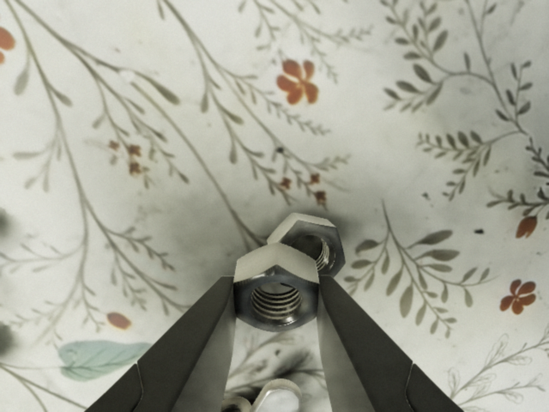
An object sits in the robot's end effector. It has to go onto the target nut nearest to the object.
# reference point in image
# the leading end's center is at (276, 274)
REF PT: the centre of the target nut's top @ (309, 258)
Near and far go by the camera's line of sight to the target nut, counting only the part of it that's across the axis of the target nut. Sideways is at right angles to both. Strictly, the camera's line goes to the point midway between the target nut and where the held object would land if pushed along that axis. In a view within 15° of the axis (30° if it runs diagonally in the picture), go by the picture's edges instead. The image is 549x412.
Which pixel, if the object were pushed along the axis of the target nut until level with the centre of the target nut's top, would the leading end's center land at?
(274, 268)
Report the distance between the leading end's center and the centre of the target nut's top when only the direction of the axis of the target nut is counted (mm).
4.2 mm
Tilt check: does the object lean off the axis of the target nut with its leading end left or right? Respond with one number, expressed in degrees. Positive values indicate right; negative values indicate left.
14
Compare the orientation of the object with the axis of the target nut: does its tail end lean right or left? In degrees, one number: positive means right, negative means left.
-14
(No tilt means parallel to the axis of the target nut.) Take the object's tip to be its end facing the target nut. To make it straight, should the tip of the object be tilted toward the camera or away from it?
The tip should be tilted 12° away from the camera.
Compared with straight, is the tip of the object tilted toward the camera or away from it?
The tip is tilted 12° toward the camera.
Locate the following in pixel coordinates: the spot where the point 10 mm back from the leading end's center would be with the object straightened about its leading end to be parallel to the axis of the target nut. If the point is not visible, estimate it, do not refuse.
(281, 290)
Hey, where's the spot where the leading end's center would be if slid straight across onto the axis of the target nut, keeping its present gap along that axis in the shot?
(312, 263)
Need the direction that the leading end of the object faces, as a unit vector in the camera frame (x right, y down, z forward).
[0.01, -0.49, 0.87]
